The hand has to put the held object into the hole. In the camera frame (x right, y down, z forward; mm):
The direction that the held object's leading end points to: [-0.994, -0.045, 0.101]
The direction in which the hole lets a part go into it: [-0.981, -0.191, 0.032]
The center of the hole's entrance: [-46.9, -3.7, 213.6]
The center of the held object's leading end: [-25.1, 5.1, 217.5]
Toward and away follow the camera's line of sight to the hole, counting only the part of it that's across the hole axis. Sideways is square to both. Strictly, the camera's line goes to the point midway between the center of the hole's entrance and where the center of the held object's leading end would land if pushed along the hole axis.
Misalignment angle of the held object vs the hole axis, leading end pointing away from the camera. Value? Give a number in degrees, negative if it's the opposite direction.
4
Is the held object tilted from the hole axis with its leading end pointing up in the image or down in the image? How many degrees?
8° down
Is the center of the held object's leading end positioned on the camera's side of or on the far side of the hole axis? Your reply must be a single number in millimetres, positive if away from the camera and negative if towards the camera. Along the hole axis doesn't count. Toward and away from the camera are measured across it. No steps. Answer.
5
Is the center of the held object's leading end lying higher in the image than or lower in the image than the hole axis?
Lower
